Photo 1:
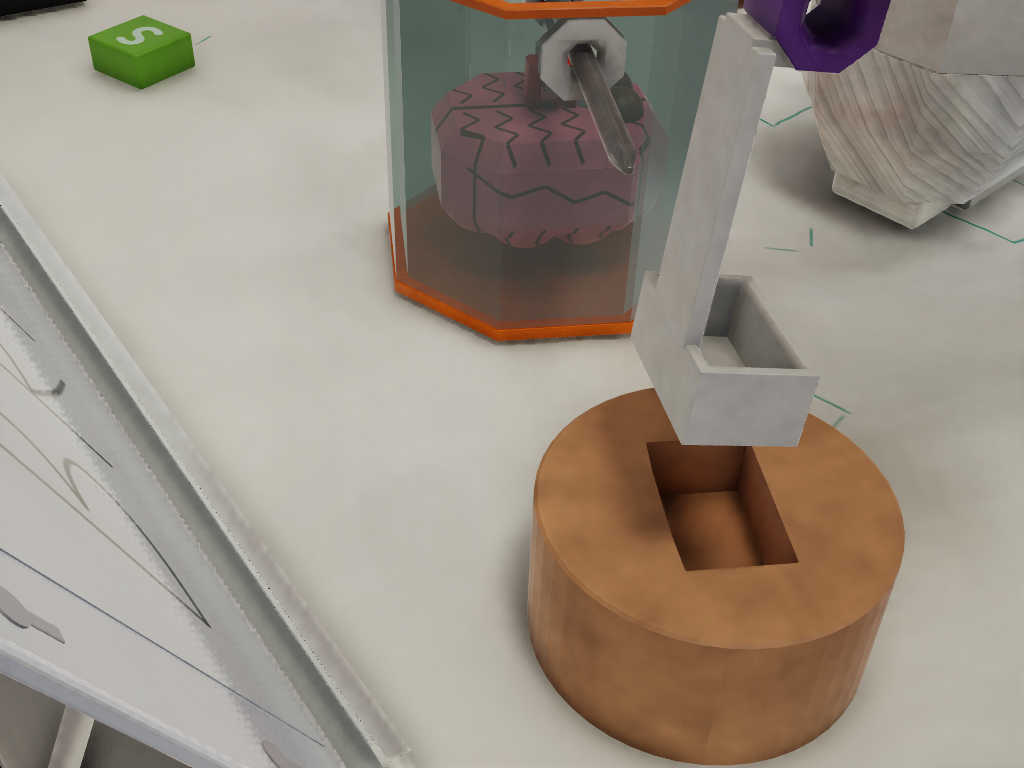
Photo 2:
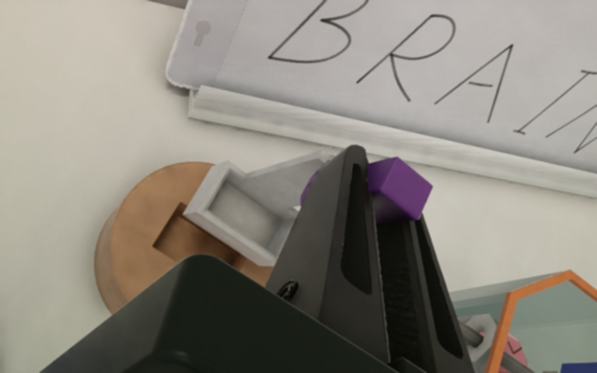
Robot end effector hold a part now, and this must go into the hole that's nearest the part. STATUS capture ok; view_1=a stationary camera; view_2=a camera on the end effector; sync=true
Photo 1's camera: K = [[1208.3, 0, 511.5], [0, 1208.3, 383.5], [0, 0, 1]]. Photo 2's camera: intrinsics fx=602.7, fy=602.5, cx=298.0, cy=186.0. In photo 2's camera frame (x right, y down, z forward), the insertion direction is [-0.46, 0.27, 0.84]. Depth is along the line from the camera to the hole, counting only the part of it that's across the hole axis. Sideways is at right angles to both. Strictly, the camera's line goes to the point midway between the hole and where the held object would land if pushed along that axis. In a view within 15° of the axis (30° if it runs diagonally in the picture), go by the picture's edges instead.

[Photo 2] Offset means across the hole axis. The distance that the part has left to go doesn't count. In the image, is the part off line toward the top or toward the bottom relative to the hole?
Toward the top
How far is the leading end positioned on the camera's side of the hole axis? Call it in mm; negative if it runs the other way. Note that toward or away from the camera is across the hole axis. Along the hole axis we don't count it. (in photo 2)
-5.2
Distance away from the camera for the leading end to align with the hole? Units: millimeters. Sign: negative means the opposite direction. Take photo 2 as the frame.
-5.2
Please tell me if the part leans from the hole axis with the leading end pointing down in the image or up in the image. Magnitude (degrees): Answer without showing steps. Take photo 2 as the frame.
9 degrees up
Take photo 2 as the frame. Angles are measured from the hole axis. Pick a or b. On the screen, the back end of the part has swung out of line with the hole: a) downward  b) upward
a
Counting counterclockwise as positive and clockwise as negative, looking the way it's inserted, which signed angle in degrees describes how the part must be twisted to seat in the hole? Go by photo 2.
-2°
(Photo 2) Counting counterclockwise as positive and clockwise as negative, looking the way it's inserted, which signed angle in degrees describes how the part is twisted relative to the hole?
2°
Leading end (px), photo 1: (709, 389)
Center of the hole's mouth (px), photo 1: (717, 499)
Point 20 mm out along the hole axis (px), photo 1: (730, 430)
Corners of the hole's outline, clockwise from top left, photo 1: (643, 442), (747, 436), (799, 562), (682, 571)
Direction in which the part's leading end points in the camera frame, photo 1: [-0.14, 0.84, 0.53]
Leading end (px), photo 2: (236, 216)
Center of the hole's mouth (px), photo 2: (204, 247)
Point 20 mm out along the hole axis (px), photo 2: (220, 238)
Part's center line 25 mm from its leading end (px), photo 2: (263, 212)
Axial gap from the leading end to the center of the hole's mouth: 32.4 mm
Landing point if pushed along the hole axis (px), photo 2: (208, 233)
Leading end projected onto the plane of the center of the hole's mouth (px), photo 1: (689, 506)
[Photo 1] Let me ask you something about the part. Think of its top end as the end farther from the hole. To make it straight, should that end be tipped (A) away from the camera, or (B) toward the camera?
B
